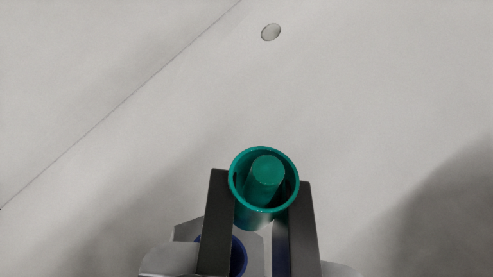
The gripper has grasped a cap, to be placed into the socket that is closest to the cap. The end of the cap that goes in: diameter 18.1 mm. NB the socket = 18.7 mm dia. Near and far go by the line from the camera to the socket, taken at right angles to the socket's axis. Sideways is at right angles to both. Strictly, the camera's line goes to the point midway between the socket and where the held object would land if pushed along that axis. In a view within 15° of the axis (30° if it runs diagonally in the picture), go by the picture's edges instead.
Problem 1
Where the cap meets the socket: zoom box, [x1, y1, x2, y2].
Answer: [150, 67, 360, 277]
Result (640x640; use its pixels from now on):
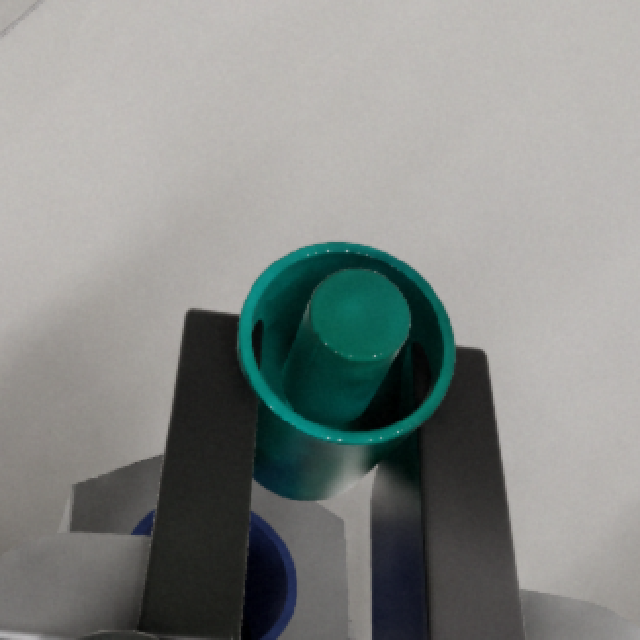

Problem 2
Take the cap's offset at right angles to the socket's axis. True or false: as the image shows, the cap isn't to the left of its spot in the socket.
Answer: True

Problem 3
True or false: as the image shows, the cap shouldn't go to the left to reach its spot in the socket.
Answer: False

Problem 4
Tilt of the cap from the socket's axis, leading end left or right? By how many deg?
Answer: 1 degree right

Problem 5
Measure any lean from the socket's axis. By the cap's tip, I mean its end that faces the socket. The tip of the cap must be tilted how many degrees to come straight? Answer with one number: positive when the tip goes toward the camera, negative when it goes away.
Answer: +15°

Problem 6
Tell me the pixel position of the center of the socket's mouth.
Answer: [210, 575]

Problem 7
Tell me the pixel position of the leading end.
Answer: [304, 429]

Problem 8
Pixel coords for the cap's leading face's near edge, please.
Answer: [271, 494]

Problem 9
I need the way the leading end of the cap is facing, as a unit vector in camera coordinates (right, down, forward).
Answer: [-0.16, 0.48, 0.86]

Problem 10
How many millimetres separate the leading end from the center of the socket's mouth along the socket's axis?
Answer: 32.8 mm

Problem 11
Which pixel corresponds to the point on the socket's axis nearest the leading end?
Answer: [286, 424]

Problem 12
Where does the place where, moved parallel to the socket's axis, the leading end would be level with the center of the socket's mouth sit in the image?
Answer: [226, 579]
